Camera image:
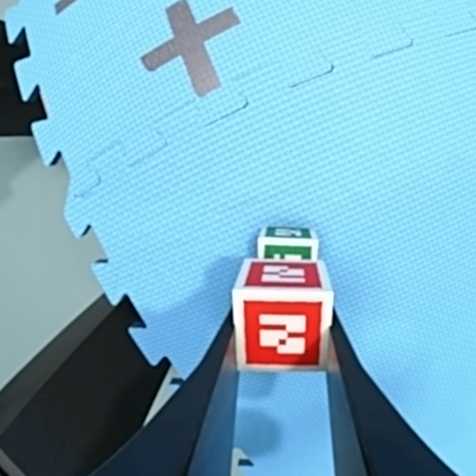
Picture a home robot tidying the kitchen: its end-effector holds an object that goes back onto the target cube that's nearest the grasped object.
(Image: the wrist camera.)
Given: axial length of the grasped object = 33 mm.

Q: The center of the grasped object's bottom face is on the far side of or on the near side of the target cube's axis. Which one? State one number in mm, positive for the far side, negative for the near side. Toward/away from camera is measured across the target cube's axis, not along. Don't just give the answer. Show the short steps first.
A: Leading end at (283, 295), target cube at (287, 267)
Gap along the axis ≈ 46.3 mm
Pushed straight on, it lands at (284, 260)
Its miss has a component of 6.7 px to the near side
Scale that way ≈ 1.69 px/mm
Offset = 6.7 / 1.69 = 4.0 mm
So: -4.0
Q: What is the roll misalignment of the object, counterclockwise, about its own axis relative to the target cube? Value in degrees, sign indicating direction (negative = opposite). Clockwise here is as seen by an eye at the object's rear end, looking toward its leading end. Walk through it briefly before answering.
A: Across its leading end, its midline runs from (245, 294) to (321, 295)
Matched to the target cube, that would run from (245, 293) to (321, 296)
So it's rolled about 1° counterclockwise
So: 1
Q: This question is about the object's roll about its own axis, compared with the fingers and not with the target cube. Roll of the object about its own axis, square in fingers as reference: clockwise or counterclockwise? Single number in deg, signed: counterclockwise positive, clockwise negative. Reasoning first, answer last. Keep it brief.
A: Across its leading end, its midline runs from (245, 294) to (321, 295)
Square in the fingers, that would run from (245, 294) to (321, 295)
So it's rolled about 0°
So: 0
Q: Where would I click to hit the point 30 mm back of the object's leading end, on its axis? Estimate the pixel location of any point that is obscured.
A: (282, 330)
